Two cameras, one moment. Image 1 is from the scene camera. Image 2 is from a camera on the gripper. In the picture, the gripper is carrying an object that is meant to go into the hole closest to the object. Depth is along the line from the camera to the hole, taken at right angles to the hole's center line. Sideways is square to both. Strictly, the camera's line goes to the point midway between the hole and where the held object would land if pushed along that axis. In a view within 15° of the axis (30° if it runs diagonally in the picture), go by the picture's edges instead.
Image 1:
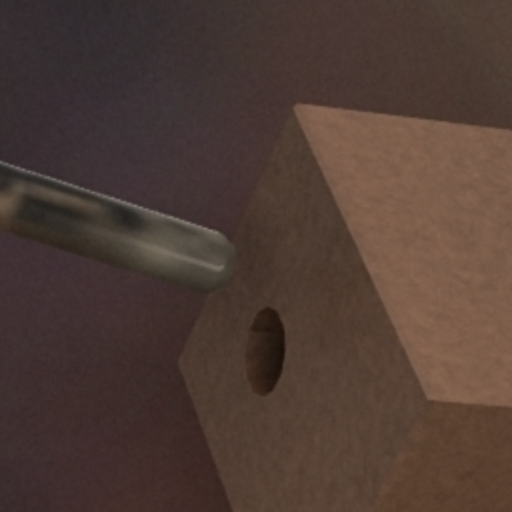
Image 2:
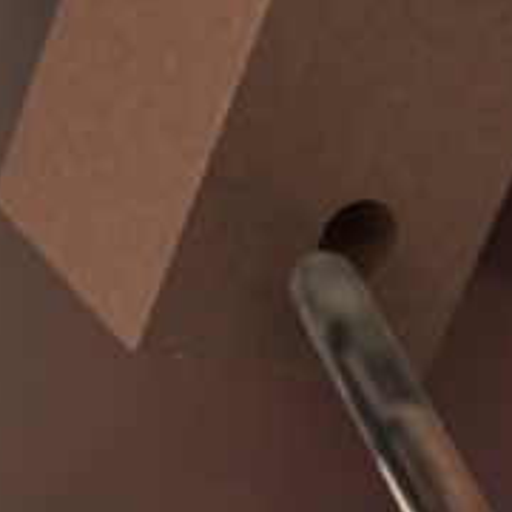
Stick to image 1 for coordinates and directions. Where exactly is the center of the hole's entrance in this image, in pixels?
(265, 351)
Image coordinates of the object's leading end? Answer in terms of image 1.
(226, 268)
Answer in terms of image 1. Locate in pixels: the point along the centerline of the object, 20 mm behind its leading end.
(70, 218)
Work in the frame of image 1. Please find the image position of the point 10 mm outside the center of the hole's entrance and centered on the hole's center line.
(190, 345)
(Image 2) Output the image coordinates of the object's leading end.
(315, 269)
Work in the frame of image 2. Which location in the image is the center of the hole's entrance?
(357, 241)
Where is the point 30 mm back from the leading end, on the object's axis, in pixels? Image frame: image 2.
(411, 445)
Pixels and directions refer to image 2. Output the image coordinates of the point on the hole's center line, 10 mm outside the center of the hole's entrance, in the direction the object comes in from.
(400, 279)
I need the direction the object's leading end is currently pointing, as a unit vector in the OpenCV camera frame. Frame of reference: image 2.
[-0.37, -0.69, 0.62]
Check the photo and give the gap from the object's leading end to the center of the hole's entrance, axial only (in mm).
9.3 mm
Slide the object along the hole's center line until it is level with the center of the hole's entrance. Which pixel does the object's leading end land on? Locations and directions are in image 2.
(276, 233)
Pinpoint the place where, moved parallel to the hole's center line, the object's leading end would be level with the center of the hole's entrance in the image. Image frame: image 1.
(296, 275)
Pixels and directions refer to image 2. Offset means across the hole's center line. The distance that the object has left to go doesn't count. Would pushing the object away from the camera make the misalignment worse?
No
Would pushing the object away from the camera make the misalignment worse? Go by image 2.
No
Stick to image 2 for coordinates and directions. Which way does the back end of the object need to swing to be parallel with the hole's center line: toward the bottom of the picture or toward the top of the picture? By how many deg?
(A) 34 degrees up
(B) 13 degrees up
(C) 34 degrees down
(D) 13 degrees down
B
